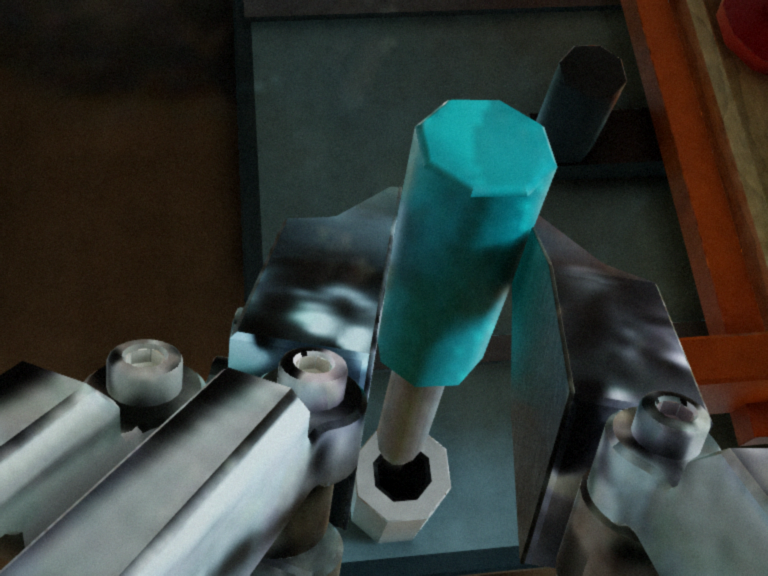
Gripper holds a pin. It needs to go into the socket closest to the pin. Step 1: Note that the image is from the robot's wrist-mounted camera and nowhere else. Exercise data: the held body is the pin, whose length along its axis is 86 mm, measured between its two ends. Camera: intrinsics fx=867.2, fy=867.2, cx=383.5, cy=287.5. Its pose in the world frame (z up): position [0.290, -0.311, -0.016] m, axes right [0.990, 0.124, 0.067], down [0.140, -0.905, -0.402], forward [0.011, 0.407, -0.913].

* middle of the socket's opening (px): (402, 472)
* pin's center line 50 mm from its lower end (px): (438, 309)
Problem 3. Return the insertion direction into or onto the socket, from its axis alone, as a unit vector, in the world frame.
[0.00, 0.00, -1.00]
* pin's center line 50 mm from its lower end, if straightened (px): (422, 377)
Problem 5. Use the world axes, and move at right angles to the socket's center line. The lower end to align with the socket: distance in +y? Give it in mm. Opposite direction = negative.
2
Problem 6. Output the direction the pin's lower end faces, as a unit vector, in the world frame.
[-0.03, -0.24, -0.97]
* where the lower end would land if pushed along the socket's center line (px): (386, 480)
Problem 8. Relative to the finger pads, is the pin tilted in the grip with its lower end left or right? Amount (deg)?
left, 2 deg
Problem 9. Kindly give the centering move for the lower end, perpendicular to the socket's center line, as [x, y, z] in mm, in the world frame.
[3.4, 2.4, 0.0]
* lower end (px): (396, 453)
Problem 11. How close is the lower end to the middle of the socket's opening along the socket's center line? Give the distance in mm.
Unclear when looking along the axis: probably 13 to 34 mm. A look from the side would help.
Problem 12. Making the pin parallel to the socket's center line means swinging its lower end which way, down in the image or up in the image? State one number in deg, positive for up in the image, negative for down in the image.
13
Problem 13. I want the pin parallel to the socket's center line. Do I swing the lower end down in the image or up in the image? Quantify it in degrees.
up, 13 deg
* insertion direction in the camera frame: [-0.07, 0.40, 0.91]
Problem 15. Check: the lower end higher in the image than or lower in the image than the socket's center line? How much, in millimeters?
lower, 2 mm
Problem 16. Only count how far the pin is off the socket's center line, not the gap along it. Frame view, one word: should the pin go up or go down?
up
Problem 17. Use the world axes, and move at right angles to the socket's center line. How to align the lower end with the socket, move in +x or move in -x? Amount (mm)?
+x, 3 mm
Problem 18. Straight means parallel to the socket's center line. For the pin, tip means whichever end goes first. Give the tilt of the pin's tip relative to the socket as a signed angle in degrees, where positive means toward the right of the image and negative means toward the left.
-3°
